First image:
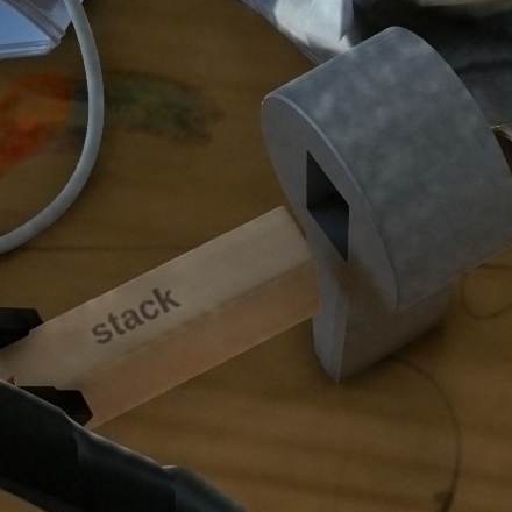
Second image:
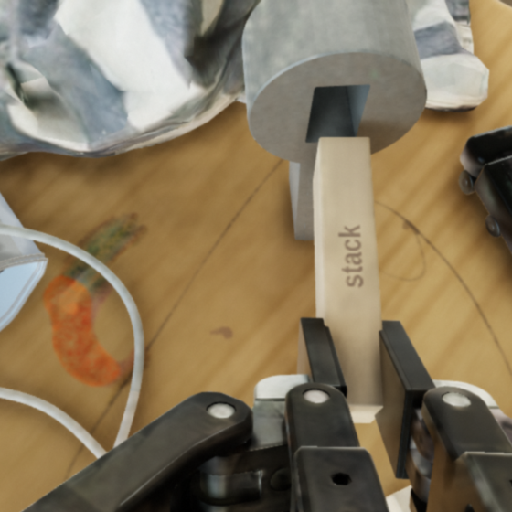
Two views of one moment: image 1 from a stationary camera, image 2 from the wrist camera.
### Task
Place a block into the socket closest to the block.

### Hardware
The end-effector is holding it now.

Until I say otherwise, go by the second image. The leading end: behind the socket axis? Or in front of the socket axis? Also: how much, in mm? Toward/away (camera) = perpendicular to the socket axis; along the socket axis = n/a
12.2 mm behind

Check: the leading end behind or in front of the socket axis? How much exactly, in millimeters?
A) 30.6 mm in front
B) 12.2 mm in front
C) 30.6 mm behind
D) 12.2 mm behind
D

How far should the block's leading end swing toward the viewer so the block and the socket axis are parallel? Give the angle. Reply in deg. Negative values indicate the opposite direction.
-1.1

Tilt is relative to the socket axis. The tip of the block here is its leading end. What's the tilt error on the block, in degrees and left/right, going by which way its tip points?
4.9° right

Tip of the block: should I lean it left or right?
Left.

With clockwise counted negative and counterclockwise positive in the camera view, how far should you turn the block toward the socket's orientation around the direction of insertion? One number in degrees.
-2.0°
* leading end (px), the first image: (303, 258)
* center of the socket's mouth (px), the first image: (327, 207)
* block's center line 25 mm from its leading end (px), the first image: (192, 314)
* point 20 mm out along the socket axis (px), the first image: (241, 256)
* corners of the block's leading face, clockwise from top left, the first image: (283, 203), (317, 258), (322, 312), (290, 259)
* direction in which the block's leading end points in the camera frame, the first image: [0.87, -0.44, 0.24]
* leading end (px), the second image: (339, 159)
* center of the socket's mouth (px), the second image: (336, 115)
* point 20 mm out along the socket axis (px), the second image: (344, 174)
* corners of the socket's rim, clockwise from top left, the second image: (314, 86), (370, 84), (355, 140), (305, 142)
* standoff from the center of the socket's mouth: 6.9 mm
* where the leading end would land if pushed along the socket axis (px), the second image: (336, 140)
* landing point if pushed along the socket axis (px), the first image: (332, 242)
